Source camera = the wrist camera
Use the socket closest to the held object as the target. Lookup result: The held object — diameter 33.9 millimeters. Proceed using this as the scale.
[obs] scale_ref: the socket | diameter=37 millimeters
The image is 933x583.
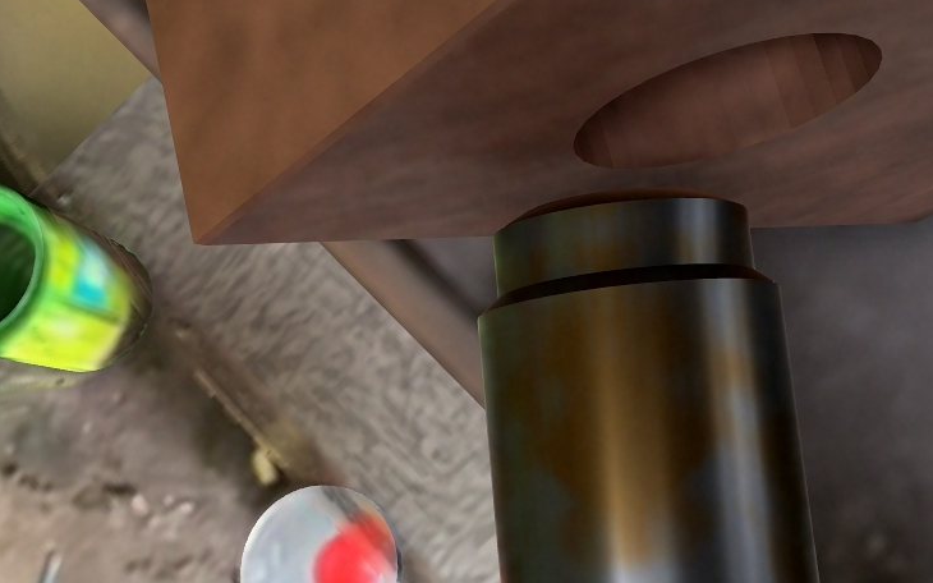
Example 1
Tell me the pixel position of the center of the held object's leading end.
(618,208)
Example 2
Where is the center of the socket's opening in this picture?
(727,106)
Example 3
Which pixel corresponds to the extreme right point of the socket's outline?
(882,59)
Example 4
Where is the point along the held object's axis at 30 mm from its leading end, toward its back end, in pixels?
(648,477)
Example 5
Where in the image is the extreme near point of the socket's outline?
(719,51)
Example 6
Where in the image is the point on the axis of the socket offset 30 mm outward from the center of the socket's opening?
(806,354)
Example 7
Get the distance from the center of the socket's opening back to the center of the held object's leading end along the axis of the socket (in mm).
8.4 mm
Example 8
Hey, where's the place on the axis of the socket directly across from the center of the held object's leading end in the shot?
(748,172)
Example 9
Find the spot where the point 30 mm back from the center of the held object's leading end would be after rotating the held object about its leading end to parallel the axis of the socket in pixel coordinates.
(692,467)
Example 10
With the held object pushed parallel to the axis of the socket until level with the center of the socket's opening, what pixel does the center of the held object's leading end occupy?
(598,141)
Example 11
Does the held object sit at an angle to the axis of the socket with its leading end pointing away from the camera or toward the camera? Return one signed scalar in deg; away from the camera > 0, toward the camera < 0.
-3.8
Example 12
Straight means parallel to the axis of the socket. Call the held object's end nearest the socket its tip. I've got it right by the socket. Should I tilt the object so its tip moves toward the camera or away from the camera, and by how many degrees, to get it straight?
Tip away from the camera, 3.8°
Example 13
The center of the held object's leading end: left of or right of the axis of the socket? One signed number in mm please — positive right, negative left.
-15.4
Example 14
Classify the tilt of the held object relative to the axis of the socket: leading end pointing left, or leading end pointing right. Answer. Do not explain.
right
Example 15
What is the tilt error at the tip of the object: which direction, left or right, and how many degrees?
Right, 9.7°
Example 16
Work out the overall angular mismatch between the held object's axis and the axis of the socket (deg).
10.4 deg
